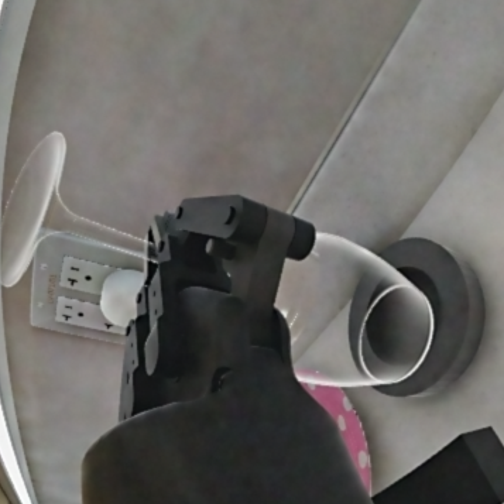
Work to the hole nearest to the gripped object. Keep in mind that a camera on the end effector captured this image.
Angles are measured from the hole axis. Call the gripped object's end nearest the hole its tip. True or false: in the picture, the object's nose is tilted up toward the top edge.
False
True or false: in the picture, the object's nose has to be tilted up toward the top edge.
True
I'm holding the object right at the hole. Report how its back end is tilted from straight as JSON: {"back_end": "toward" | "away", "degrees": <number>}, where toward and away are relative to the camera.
{"back_end": "away", "degrees": 3}
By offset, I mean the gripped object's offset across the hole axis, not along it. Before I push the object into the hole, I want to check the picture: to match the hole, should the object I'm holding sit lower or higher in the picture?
higher
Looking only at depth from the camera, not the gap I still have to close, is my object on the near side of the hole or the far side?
It's on the near side.
